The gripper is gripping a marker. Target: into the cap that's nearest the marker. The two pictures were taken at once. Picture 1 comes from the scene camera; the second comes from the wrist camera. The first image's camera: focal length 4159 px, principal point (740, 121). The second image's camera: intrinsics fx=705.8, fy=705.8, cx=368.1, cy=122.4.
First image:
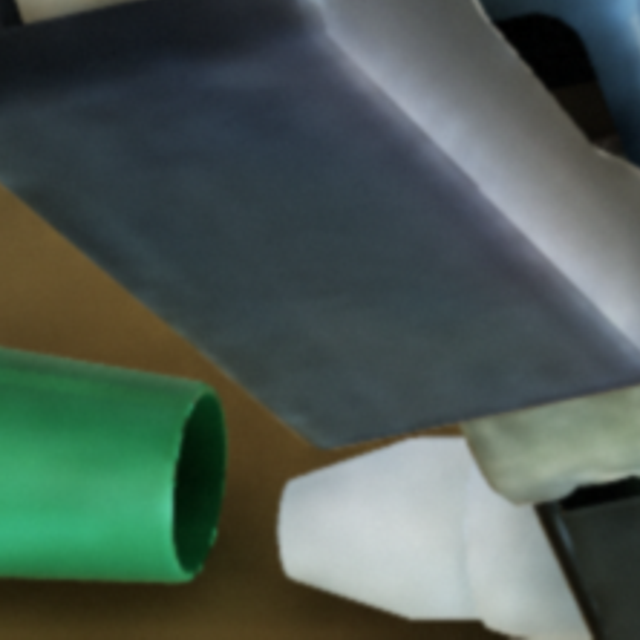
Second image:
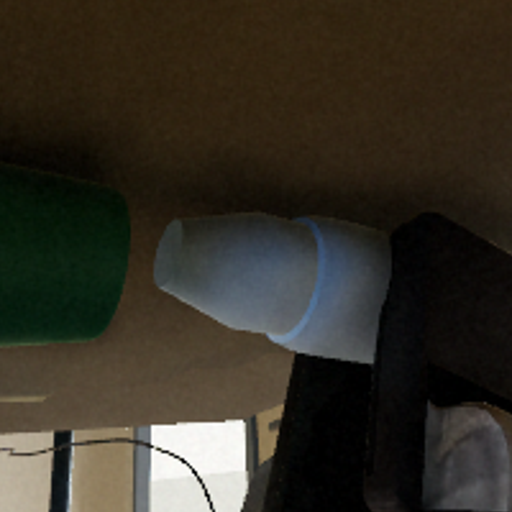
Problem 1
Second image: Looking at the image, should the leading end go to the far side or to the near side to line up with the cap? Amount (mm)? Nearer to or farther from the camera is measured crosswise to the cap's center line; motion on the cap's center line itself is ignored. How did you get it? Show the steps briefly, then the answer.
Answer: The second image: leading end at (167, 252), cap at (101, 262)
The first image: leading end at (293, 528), cap at (198, 482)
Let g be the gap along the axis, d the offset away from the second image's camera, and s the offset downward in the second image
s ≈ -1.6 mm
In the second image it looks 7.1 mm out along the axis: 0.95 g - 0.31 d = 7.1
In the first image it looks 2.9 mm across the axis (down is positive): 0.85 d - 0.53 s = 2.9
Solving: g = 8.3 mm, d = 2.4 mm
Final answer: 2.4 mm to the near side

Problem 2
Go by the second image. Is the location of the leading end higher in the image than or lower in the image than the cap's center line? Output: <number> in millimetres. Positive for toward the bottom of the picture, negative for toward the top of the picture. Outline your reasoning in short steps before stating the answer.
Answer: Leading end at (167, 252), cap at (101, 262)
Gap along the axis ≈ 8.2 mm
Pushed straight in, it lands at (96, 246)
Its miss has a component of 15.5 px toward the top of the picture
Scale that way ≈ 9.49 px/mm
Offset = 15.5 / 9.49 = 1.6 mm
Final answer: -1.6

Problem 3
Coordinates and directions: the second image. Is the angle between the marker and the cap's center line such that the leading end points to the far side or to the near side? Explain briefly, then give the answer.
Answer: Leading end at (167, 252)
30 mm back along its center line: (372, 295)
If it were straight, that would be at (368, 271)
The difference has a component of 7.3 px to the near side
At about 4.45 px/mm, that's 7.3 / 4.45 = 1.6 mm
Its tail end leans asin(1.6 / 30) = 3° that way, so its leading end points to the far side
Final answer: far side

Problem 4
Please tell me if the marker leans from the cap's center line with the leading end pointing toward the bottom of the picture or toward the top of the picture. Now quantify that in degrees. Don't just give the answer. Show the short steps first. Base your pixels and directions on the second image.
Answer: Leading end at (167, 252)
30 mm back along its center line: (372, 295)
If it were straight, that would be at (368, 271)
The difference has a component of 23.9 px toward the bottom of the picture
At about 7.3 px/mm, that's 23.9 / 7.3 = 3.3 mm
Its tail end leans asin(3.3 / 30) = 6° that way, so its leading end points toward the top of the picture
Final answer: 6° up
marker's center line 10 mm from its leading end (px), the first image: (413, 528)
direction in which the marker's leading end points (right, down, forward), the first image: [-0.98, 0.03, 0.20]
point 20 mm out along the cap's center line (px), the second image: (264, 275)
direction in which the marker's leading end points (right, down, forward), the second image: [-0.80, -0.30, -0.53]
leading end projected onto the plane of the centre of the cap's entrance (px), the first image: (195, 518)
